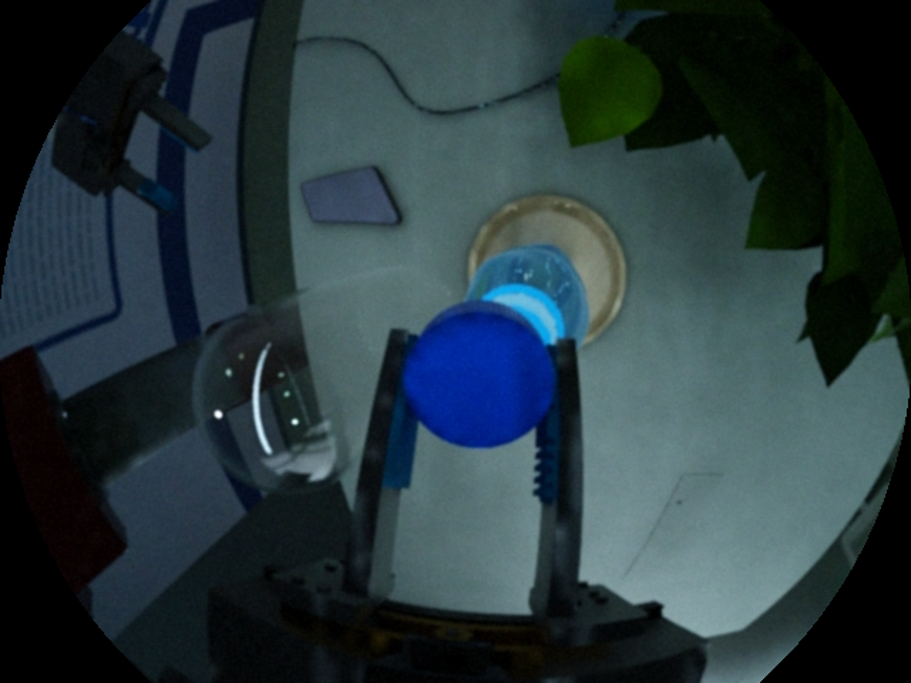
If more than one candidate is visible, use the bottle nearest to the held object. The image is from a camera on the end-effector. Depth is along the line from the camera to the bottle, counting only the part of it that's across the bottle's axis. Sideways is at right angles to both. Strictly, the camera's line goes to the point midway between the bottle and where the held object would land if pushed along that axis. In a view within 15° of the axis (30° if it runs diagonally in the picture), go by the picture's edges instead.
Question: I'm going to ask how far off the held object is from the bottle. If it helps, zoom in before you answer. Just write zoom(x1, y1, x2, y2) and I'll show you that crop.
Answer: zoom(360, 220, 620, 480)
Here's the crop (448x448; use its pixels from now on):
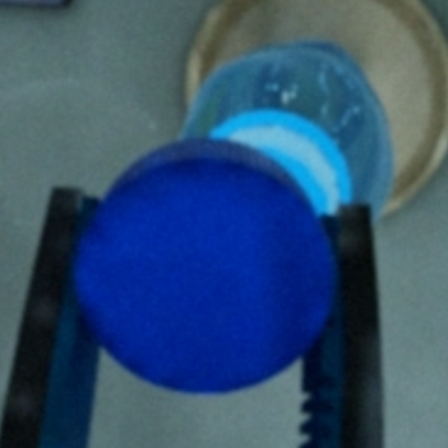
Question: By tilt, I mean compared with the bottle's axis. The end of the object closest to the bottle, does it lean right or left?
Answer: It leans left.
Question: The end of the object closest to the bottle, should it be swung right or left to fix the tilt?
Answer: It should be swung right.
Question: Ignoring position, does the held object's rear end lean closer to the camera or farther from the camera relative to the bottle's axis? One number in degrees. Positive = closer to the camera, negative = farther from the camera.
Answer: +6.7
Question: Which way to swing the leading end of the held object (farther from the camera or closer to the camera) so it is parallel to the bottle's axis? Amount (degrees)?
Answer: closer, 6.7°
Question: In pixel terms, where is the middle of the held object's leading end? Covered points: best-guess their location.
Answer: (207, 243)
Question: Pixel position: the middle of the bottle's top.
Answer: (256, 218)
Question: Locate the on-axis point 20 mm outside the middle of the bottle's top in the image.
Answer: (238, 255)
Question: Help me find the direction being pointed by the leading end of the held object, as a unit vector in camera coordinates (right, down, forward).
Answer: [0.10, -0.31, 0.94]
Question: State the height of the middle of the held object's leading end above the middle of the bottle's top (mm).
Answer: 20.8 mm
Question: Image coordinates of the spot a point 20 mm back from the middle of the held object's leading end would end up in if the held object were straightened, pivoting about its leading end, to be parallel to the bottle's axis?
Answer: (175, 292)
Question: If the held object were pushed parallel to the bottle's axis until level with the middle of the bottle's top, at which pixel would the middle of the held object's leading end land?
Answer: (230, 207)
